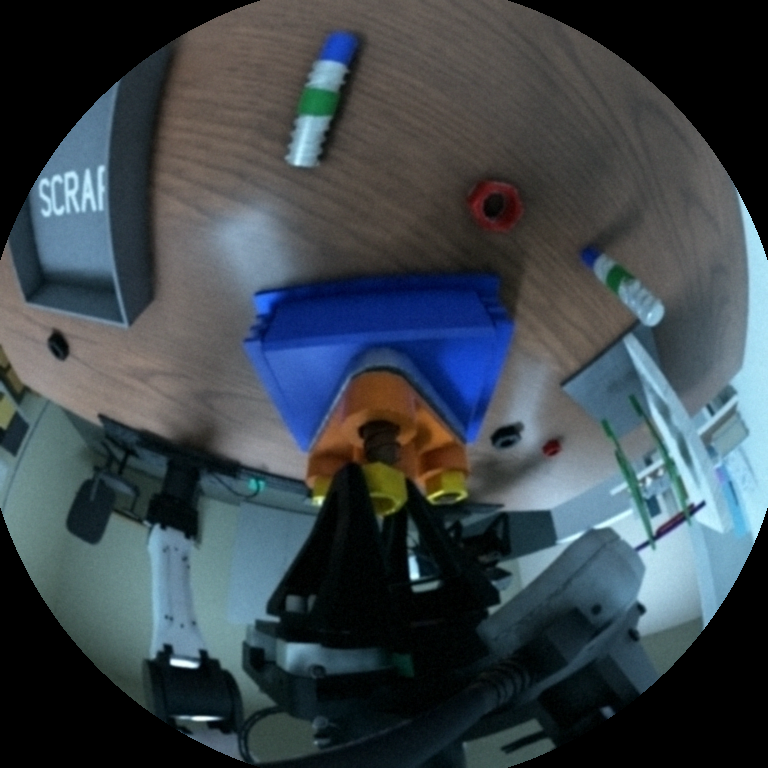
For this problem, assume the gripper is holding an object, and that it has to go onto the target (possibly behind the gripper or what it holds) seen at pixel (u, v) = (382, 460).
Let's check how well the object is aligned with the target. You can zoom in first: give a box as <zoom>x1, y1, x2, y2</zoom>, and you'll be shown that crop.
<zoom>320, 430, 420, 530</zoom>
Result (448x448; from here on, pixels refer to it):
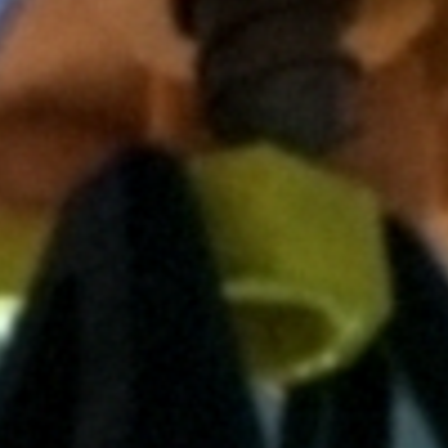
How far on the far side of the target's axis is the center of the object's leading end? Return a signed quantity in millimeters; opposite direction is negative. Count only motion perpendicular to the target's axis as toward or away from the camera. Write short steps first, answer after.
Leading end at (232, 217), target at (279, 136)
Gap along the axis ≈ 7.6 mm
Pushed straight on, it lands at (231, 159)
Its miss has a component of 22.4 px farther from the camera
Scale that way ≈ 3.65 px/mm
Offset = 22.4 / 3.65 = 6.1 mm
=> 6.1
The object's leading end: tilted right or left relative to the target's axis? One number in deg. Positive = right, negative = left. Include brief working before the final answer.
Leading end at (232, 217)
10 mm back along its center line: (237, 293)
If it were straight, that would be at (233, 297)
The difference has a component of 4.1 px right
At about 8.9 px/mm, that's 4.1 / 8.9 = 0.5 mm
Its back end leans asin(0.5 / 10) = 3° that way, so its leading end points left
=> -3
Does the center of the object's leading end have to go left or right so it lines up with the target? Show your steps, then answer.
Leading end at (232, 217), target at (279, 136)
Gap along the axis ≈ 7.6 mm
Pushed straight on, it lands at (231, 159)
Its miss has a component of 48.1 px left
Scale that way ≈ 8.53 px/mm
Offset = 48.1 / 8.53 = 5.6 mm
=> Right
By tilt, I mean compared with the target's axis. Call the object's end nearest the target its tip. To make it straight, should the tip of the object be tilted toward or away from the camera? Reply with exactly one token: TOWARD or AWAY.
TOWARD
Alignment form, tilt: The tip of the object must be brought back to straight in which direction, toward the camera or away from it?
The tip must be brought back 6° toward the camera.
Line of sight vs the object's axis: 61°
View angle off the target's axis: 64°
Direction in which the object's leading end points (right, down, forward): [-0.08, -0.66, 0.74]
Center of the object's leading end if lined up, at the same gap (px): (281, 196)
